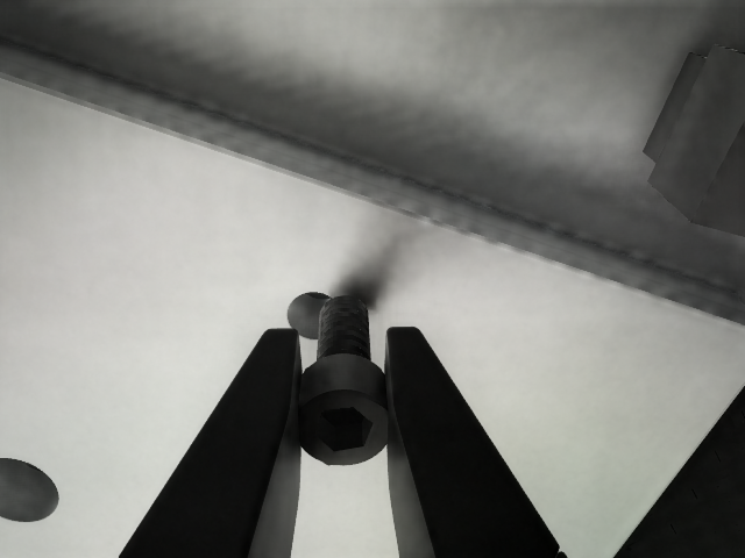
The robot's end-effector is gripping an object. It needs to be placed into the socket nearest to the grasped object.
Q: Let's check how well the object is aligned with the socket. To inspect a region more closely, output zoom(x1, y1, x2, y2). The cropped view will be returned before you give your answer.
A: zoom(200, 260, 420, 480)
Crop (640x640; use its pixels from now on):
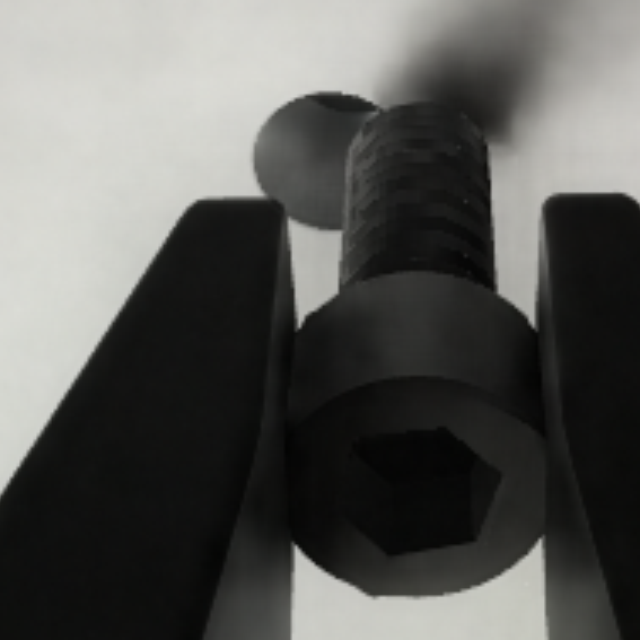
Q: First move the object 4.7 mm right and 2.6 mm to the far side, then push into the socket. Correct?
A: Not yet. That move goes the wrong way. Tilt the object's rear end 3 deg left, pivoting on its leading end. Move the object 4.7 mm left and 2.6 mm to the far side. Then push it straight in.
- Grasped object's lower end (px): (418, 158)
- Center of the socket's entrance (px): (333, 163)
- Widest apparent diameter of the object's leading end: 142 px
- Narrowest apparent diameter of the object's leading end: 122 px
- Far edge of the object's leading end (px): (408, 219)
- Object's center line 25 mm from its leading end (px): (417, 444)
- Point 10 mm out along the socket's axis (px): (315, 260)
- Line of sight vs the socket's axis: 31 deg
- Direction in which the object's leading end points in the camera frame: [-0.04, -0.46, 0.89]
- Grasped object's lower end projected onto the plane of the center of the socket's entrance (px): (420, 137)
